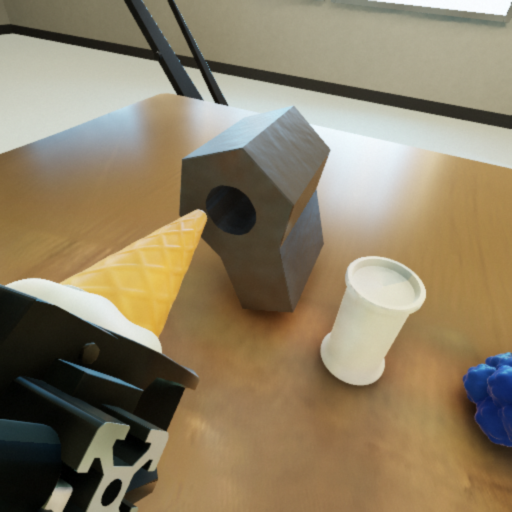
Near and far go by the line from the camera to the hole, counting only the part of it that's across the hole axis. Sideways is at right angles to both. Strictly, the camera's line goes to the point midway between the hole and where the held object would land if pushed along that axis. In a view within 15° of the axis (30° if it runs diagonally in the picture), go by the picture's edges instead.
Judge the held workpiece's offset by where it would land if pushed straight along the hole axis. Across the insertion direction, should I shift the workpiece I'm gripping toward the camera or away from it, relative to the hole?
I should shift it away from the camera.

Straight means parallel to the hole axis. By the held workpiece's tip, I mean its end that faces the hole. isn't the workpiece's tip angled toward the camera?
yes

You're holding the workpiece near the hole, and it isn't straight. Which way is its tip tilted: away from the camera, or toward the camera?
toward

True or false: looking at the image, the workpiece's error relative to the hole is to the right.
False

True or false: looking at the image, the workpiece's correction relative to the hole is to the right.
True

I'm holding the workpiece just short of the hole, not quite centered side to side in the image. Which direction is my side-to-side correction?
Rightward.

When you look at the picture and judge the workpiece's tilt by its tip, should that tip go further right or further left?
The tip should go further right.
